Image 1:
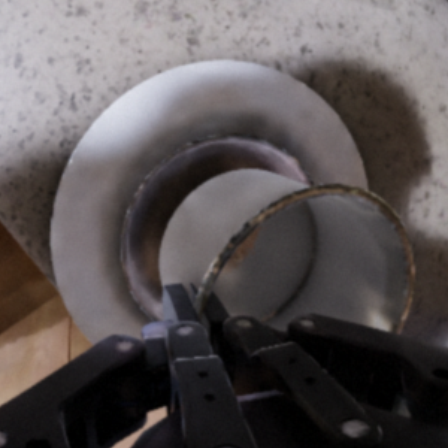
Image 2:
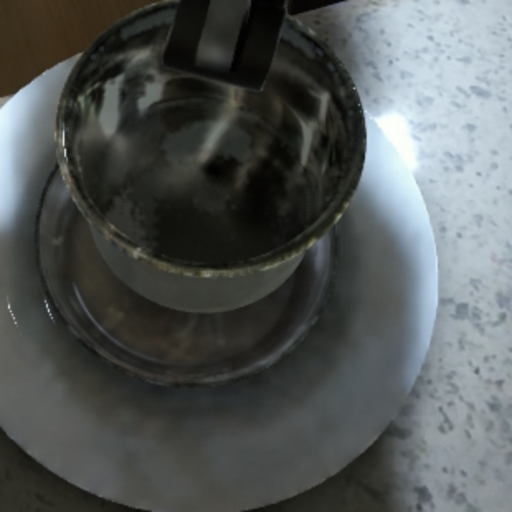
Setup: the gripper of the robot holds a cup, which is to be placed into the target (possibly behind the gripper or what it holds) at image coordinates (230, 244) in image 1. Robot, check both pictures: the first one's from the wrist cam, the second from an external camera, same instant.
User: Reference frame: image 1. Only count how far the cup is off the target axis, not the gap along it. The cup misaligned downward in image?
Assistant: No

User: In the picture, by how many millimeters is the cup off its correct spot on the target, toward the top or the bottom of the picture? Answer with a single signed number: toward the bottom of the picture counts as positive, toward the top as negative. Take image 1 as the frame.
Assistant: -4.4 mm

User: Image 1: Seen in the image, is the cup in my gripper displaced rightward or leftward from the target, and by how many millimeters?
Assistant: Leftward, 4.7 mm

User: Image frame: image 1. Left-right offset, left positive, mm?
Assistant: 4.7 mm
